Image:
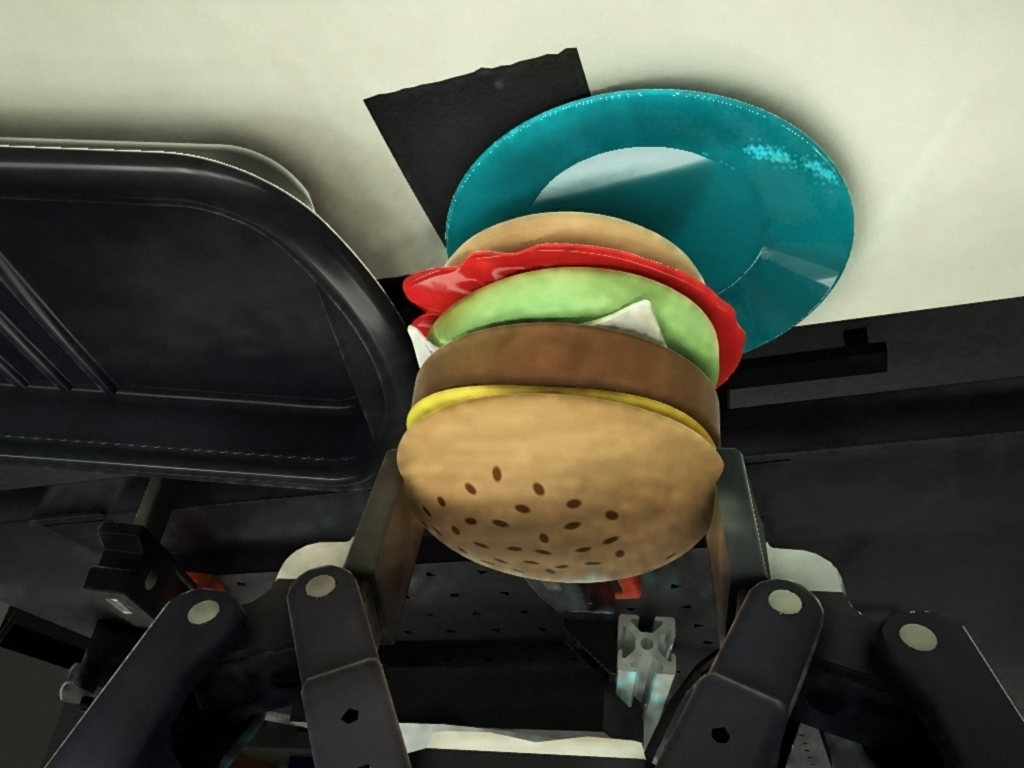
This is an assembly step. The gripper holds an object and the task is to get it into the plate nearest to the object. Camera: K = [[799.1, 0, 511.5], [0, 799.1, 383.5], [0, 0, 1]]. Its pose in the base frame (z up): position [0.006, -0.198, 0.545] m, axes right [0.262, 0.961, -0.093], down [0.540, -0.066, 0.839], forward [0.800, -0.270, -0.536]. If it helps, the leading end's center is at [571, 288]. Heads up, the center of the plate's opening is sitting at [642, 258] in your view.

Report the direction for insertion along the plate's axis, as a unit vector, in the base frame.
[0.00, 0.00, -1.00]

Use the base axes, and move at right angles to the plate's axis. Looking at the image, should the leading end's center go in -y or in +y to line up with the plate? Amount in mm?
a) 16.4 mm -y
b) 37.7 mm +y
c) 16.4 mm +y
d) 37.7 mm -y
c

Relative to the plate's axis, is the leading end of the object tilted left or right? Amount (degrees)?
0°

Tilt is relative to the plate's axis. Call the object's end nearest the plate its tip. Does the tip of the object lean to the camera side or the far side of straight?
It leans to the camera side, by 5°.

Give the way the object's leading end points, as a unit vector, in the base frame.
[-0.08, 0.02, -1.00]

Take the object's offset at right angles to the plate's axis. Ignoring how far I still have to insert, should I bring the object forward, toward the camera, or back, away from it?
I should bring it back.

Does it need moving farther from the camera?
Yes.

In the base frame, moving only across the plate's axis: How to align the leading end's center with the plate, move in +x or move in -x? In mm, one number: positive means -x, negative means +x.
-5.4

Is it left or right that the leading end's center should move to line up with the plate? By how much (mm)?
right, 17.1 mm

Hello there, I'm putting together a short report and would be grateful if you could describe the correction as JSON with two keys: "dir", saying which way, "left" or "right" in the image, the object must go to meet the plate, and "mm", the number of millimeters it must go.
{"dir": "right", "mm": 17.1}
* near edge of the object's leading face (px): [569, 206]
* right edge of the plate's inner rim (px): [837, 262]
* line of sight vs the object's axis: 55°
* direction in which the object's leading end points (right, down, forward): [0.09, -0.88, 0.47]
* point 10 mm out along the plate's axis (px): [642, 289]
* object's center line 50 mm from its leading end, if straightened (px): [559, 472]
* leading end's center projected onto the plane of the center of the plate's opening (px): [574, 251]
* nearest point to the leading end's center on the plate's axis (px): [642, 295]
